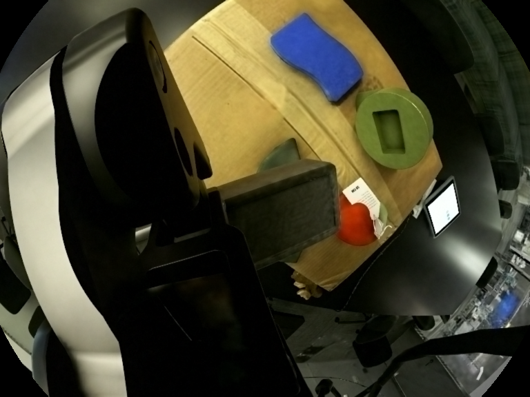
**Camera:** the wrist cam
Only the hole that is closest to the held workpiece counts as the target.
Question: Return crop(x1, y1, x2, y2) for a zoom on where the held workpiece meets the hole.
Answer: crop(200, 40, 450, 290)
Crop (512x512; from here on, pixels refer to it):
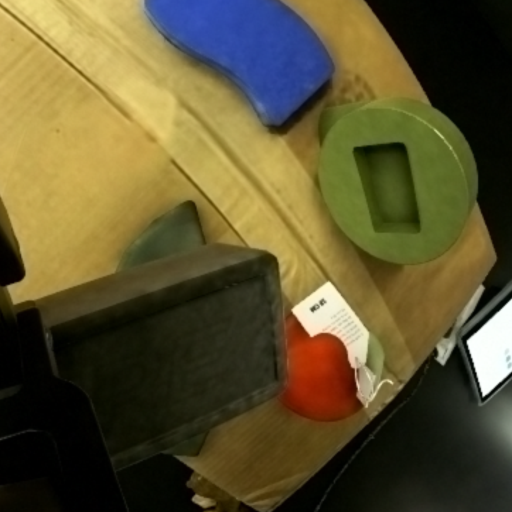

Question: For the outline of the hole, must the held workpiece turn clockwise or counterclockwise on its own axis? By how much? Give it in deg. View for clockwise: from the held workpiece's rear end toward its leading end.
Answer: counterclockwise, 1°

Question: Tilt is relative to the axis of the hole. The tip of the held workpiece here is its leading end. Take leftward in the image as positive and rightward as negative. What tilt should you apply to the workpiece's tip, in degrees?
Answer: 16°

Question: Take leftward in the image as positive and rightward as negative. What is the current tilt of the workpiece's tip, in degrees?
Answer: -16°

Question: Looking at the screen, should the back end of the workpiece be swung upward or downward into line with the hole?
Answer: downward

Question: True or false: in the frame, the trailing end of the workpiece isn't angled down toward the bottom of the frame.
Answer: True

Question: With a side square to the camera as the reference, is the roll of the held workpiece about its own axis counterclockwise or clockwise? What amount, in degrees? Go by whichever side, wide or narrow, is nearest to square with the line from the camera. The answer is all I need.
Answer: clockwise, 27°
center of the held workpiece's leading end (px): [259, 314]
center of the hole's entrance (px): [388, 189]
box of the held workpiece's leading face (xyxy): [223, 242, 294, 389]
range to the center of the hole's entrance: 23.9 cm
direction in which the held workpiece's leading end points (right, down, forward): [0.91, -0.34, 0.26]
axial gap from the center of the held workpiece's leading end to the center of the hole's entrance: 124.2 mm
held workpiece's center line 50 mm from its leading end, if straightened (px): [151, 407]
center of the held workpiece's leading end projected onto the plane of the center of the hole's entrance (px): [392, 188]
